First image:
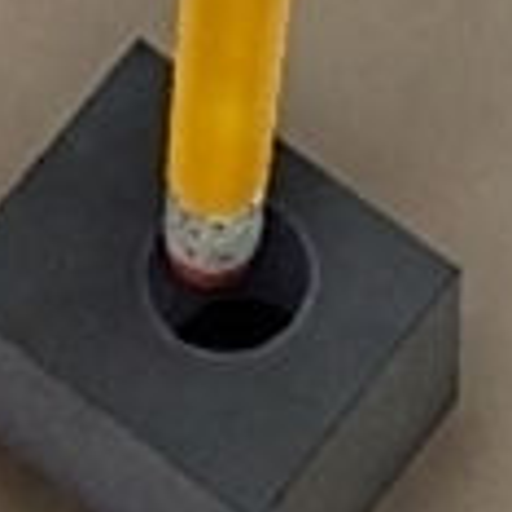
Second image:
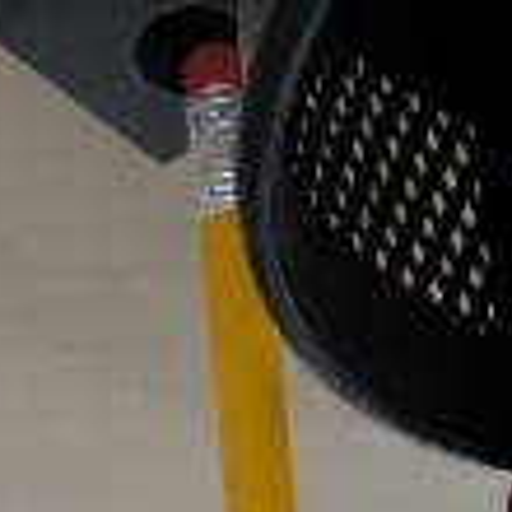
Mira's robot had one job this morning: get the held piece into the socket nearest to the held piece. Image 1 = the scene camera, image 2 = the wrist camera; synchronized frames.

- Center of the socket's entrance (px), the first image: [228, 274]
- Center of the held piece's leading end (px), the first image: [210, 247]
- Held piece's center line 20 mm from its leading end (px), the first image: [219, 157]
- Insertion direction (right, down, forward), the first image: [-0.07, 0.41, 0.91]
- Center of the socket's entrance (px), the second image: [195, 53]
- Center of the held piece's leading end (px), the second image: [215, 60]
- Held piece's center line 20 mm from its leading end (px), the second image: [236, 260]
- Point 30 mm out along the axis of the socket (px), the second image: [227, 340]
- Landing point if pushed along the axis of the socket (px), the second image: [214, 46]
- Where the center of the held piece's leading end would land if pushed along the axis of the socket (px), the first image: [211, 253]
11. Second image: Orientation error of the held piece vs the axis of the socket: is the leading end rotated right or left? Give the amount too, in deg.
Right, 1°
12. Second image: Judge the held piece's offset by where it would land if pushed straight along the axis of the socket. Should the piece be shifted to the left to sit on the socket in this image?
Yes
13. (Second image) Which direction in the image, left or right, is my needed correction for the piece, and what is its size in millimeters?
Left, 2.0 mm
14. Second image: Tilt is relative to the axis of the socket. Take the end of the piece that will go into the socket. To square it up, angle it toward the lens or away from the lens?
Away from the lens
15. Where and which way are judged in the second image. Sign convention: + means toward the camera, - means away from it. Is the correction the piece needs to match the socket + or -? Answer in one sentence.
The correction is -.
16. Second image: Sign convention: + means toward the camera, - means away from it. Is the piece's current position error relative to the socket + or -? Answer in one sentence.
The error is +.
